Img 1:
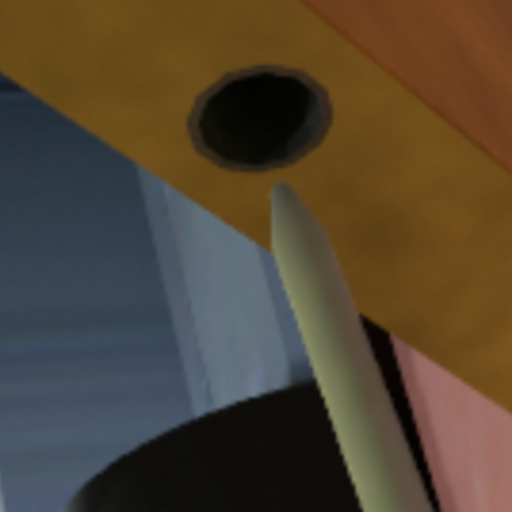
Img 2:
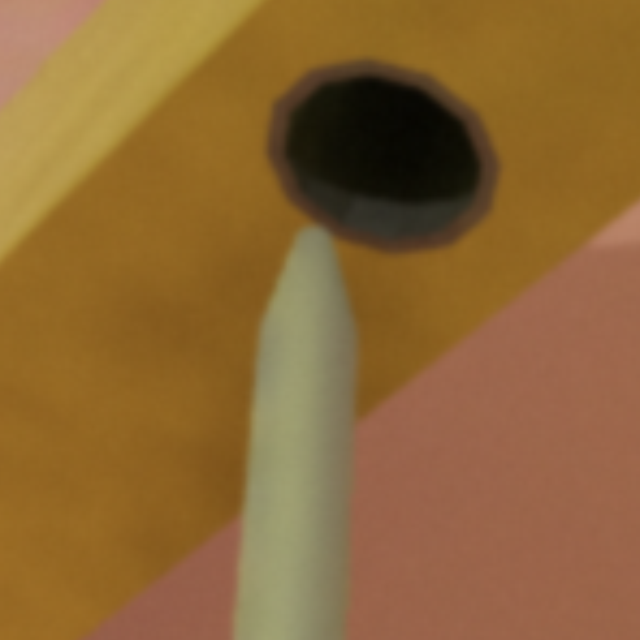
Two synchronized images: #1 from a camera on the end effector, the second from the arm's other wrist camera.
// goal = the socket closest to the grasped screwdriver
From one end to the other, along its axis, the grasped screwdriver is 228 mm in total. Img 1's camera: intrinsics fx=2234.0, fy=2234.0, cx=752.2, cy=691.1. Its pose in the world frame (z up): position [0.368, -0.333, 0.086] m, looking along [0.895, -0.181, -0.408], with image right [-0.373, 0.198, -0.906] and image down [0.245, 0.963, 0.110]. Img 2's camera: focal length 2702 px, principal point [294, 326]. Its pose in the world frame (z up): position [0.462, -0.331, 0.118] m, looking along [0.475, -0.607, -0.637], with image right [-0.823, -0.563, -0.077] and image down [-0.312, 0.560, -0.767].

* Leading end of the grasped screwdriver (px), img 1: [281, 191]
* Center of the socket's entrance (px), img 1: [261, 120]
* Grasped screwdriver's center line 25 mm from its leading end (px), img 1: [355, 396]
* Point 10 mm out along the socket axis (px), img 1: [289, 219]
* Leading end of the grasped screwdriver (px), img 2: [314, 240]
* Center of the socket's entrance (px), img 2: [381, 159]
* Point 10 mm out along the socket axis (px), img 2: [324, 296]
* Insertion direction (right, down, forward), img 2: [0.27, -0.63, 0.73]
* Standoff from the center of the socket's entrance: 5.6 mm
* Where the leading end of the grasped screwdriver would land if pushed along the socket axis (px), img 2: [346, 165]
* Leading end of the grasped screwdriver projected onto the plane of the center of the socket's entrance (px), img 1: [265, 136]

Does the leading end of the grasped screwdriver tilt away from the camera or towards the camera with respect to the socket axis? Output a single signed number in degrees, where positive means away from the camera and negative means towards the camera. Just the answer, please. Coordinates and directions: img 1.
13

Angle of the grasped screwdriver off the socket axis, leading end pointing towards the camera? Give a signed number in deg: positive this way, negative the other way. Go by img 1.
-13

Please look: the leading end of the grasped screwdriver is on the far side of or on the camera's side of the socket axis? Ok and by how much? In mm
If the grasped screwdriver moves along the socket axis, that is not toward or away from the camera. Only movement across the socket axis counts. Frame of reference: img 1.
Far side, 1.8 mm

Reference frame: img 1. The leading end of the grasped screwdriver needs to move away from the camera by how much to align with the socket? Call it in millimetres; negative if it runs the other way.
-1.8

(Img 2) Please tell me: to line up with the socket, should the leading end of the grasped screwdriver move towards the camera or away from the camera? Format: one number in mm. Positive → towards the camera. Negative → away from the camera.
1.1

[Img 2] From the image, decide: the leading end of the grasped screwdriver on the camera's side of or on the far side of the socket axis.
Far side

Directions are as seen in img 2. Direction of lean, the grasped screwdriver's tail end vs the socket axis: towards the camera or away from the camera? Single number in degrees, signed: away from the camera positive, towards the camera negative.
-7
